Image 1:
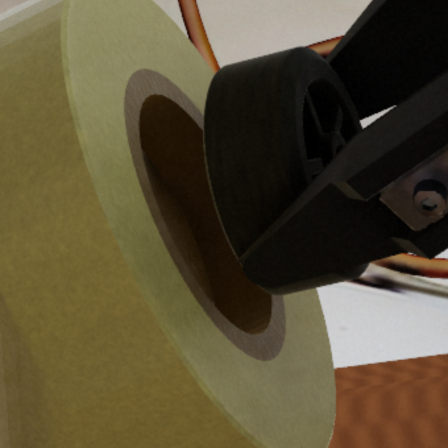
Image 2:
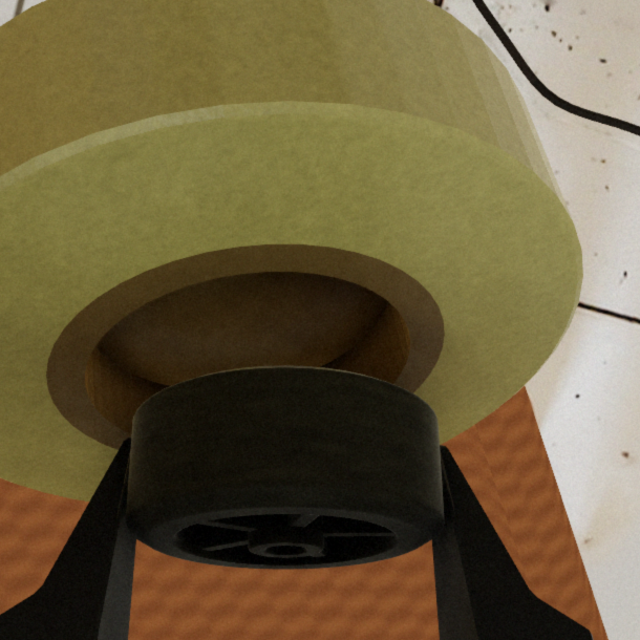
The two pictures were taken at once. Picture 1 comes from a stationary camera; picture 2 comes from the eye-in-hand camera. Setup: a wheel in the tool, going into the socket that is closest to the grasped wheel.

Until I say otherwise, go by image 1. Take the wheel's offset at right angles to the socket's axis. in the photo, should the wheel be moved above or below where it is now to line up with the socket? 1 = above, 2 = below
2
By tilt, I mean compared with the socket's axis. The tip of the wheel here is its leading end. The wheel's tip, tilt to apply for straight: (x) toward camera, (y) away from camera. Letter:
x
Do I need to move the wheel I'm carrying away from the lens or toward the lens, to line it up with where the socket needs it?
I need to move it toward the lens.
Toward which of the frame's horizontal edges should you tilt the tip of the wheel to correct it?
Toward the bottom edge
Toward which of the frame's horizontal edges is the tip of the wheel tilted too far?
Toward the top edge
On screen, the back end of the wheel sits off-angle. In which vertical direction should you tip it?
Up
